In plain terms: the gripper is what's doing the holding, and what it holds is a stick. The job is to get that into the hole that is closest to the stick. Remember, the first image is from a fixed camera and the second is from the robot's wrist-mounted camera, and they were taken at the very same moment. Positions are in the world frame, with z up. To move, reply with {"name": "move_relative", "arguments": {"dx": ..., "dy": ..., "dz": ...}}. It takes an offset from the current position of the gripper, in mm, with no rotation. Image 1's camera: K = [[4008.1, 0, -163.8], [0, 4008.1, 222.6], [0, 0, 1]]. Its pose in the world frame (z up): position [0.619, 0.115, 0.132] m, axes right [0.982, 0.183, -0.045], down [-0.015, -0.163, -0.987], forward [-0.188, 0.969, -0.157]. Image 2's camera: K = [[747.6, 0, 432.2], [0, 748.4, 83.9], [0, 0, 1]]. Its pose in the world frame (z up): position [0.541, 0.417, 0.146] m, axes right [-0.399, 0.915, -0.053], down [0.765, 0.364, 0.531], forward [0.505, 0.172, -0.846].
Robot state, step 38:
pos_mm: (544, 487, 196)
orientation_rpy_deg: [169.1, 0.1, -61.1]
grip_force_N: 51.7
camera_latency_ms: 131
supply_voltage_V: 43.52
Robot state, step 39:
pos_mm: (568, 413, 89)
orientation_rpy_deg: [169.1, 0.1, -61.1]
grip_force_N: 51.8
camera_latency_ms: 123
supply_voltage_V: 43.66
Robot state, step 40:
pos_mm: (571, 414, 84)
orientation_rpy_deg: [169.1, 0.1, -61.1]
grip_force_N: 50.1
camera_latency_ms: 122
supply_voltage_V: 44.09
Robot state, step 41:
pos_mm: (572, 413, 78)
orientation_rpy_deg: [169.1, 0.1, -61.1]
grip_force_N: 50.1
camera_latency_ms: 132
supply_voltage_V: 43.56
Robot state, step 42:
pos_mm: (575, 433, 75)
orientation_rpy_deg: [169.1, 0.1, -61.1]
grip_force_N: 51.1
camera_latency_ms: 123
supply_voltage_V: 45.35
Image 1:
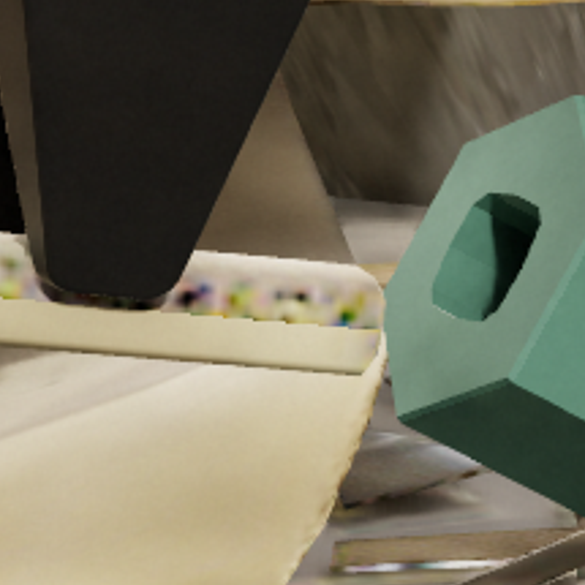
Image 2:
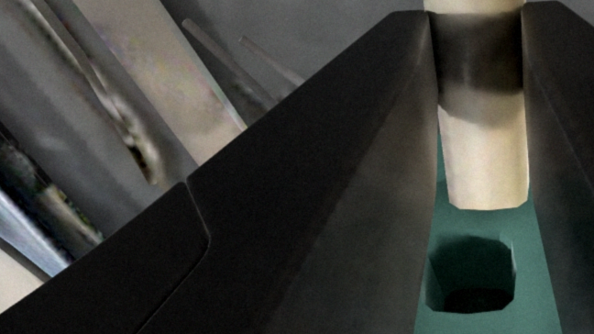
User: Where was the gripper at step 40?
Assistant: (571, 414, 84)
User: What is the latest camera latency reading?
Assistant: 123 ms
